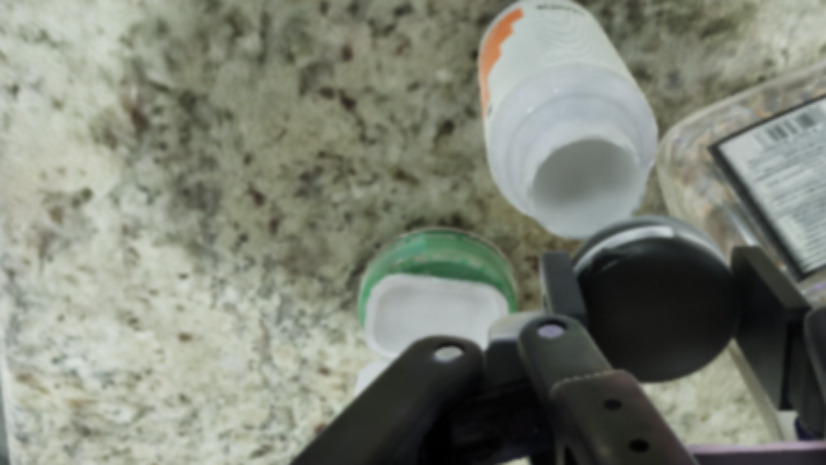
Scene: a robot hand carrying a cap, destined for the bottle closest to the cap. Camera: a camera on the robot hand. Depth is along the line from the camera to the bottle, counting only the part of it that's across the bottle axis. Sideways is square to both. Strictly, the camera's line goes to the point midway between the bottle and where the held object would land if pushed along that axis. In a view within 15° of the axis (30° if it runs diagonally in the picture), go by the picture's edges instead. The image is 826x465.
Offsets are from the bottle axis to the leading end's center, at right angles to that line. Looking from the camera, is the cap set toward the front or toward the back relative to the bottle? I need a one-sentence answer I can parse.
It is set toward the back.
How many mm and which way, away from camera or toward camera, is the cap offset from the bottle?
17 mm away from the camera.
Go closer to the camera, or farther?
Closer.
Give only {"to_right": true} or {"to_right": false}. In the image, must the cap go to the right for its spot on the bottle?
{"to_right": false}
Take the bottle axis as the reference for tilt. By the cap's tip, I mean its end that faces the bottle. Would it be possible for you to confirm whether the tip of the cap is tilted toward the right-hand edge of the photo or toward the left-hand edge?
It is tilted toward the right-hand edge.
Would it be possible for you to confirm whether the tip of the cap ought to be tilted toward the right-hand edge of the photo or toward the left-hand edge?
It ought to be tilted toward the left-hand edge.
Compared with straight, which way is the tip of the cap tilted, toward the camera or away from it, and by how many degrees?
Away from the camera, 4.2°
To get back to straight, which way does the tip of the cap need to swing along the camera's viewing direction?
Toward the camera
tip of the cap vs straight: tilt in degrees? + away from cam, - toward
+4.2°
